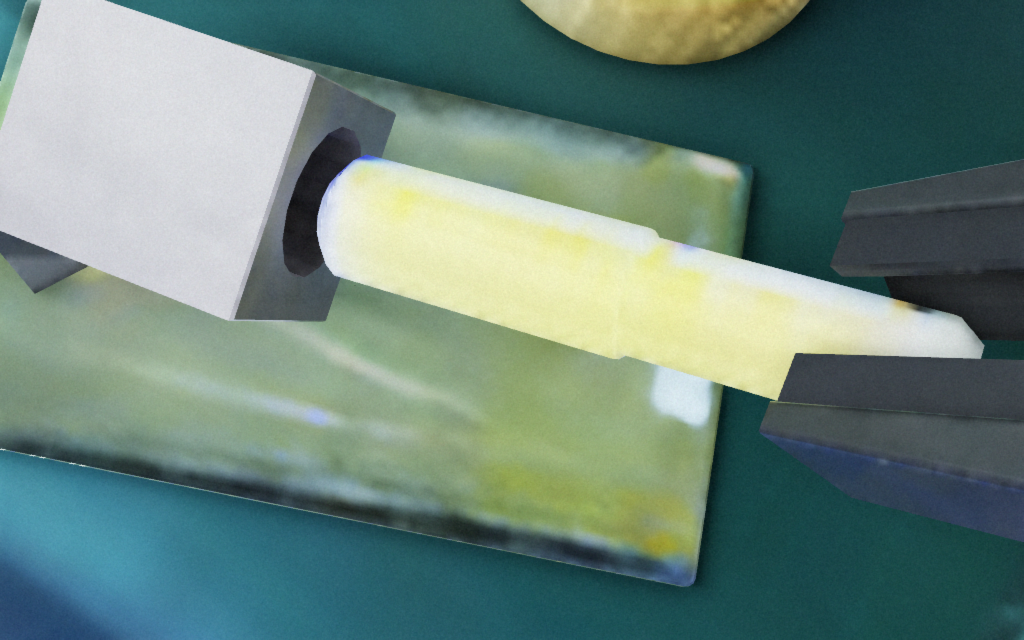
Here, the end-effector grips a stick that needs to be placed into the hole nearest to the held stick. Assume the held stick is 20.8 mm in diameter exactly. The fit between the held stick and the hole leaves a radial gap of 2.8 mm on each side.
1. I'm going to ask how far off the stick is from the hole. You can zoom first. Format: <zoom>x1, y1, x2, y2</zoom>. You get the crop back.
<zoom>120, 0, 670, 550</zoom>
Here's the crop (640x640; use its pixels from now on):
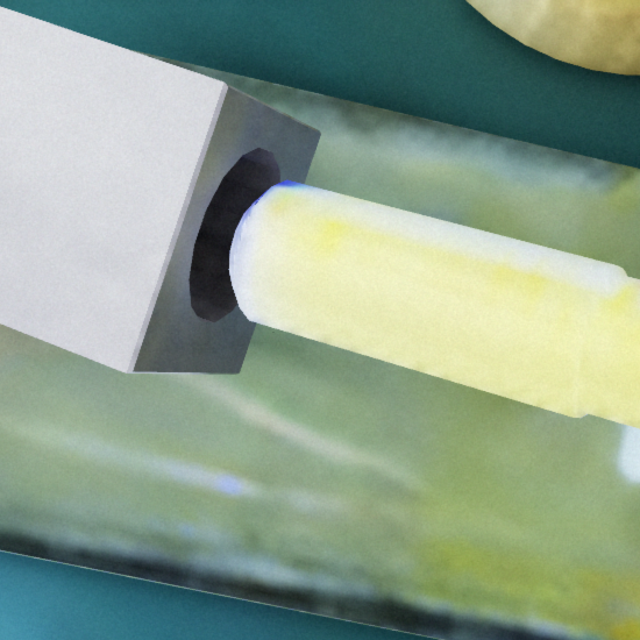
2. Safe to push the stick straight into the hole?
No. Tilt the stick's tail end 4° toward the bottom of the picture and 7° to the far side, pivoting on its leading end. Then guide it straight in.
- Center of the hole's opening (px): x=236, y=236
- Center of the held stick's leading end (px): x=256, y=247
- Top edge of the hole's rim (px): x=268, y=148
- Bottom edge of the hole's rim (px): x=205, y=323
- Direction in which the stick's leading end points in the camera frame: [-0.90, -0.27, 0.34]
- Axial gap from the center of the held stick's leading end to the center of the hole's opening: 3.4 mm
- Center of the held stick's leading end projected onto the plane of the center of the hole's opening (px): x=236, y=239
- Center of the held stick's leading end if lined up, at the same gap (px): x=257, y=243
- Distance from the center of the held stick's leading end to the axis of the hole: 0.5 mm
